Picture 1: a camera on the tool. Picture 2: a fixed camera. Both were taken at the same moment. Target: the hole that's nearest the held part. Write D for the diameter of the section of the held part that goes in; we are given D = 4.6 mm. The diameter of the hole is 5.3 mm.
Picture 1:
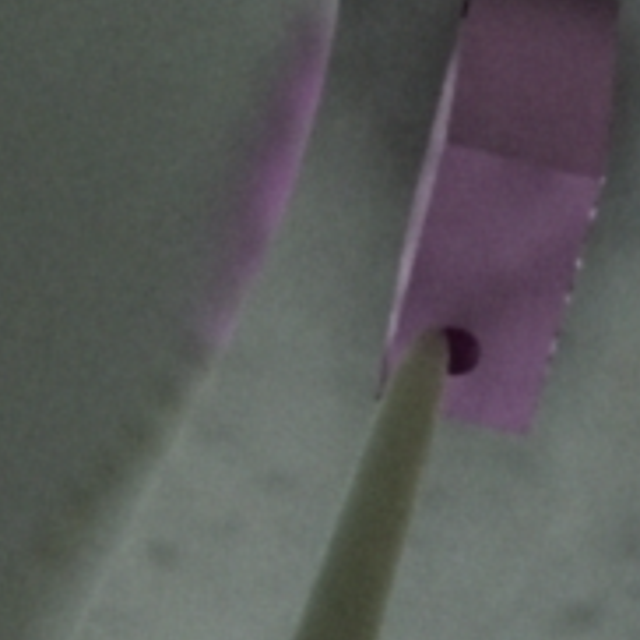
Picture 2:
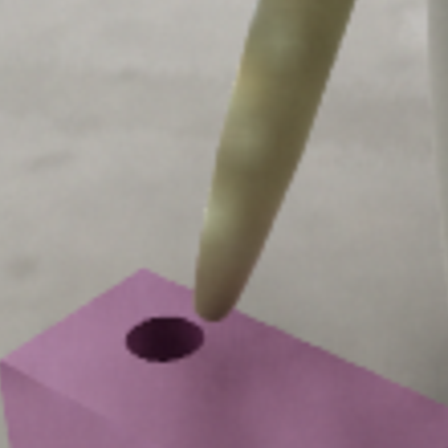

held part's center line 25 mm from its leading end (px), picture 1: (405, 423)
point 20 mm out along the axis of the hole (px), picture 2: (140, 94)
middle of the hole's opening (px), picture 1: (451, 351)

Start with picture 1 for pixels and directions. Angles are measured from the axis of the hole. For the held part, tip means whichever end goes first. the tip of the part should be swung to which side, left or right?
left

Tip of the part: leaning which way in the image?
Right
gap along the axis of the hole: 2 mm
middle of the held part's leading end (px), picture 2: (209, 315)
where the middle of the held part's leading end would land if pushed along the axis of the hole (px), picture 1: (434, 325)
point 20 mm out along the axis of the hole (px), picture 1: (432, 481)
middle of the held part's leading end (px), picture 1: (433, 337)
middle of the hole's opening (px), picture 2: (164, 338)

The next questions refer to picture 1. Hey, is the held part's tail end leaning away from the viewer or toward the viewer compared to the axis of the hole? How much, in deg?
17° toward

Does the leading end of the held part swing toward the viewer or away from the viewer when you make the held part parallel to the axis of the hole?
toward
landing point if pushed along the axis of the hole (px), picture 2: (211, 336)
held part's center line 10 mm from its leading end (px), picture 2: (241, 209)

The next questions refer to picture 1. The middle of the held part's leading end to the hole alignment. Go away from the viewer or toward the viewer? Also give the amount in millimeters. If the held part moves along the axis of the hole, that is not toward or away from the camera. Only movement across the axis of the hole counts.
2 mm away

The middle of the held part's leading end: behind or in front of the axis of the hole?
in front
